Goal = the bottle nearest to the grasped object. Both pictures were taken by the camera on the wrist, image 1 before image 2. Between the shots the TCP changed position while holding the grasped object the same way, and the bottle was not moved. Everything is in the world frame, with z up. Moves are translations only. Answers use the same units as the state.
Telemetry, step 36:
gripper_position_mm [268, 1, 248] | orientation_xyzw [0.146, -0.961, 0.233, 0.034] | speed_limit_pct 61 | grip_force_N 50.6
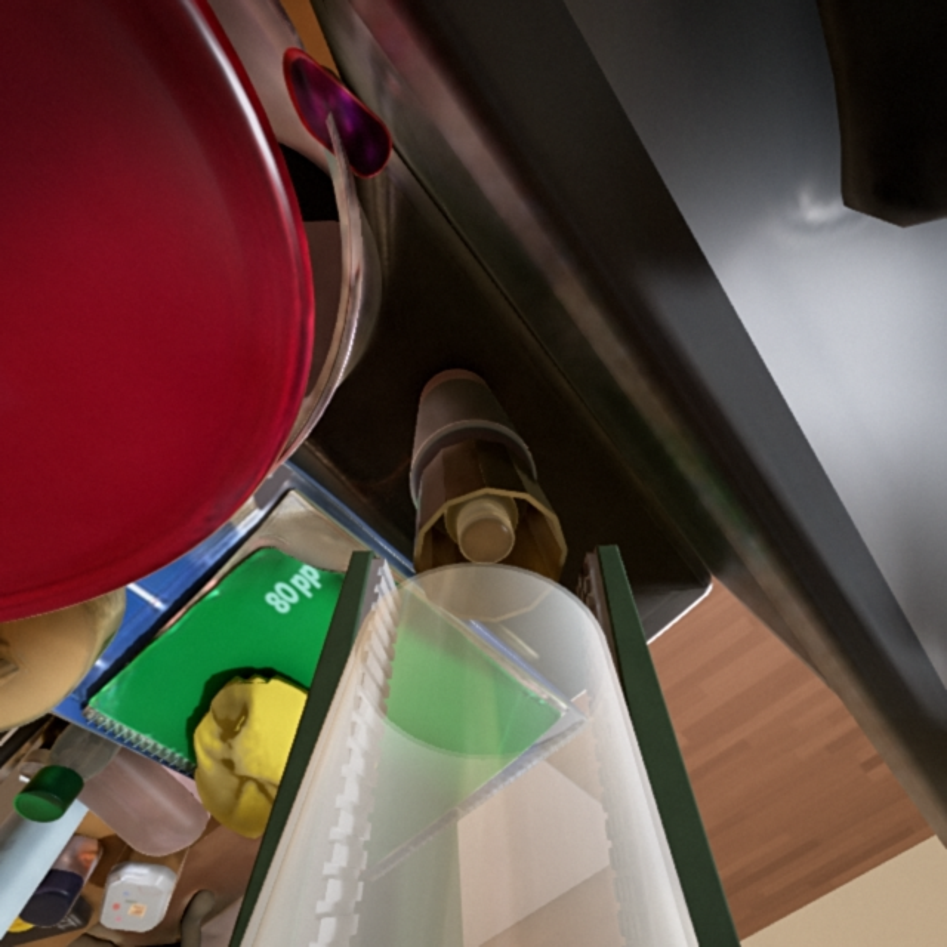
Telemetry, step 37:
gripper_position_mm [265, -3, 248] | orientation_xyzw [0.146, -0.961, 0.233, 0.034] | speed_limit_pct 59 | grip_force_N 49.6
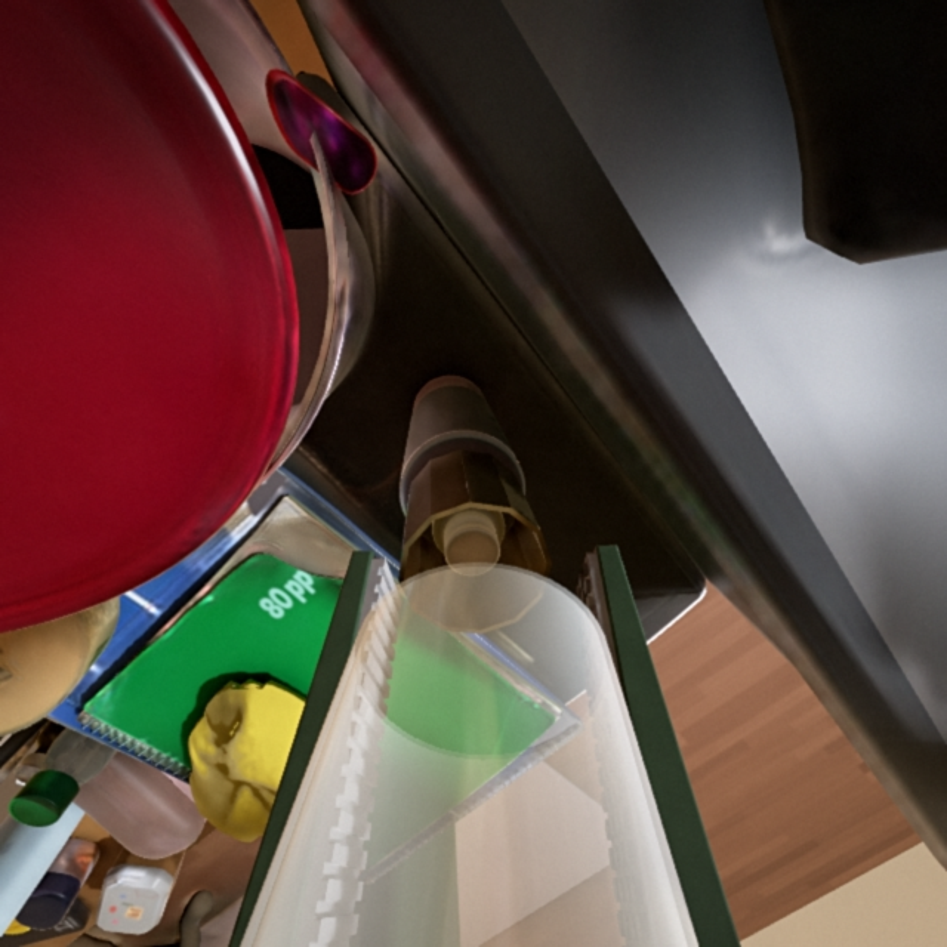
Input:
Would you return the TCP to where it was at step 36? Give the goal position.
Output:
[268, 1, 248]
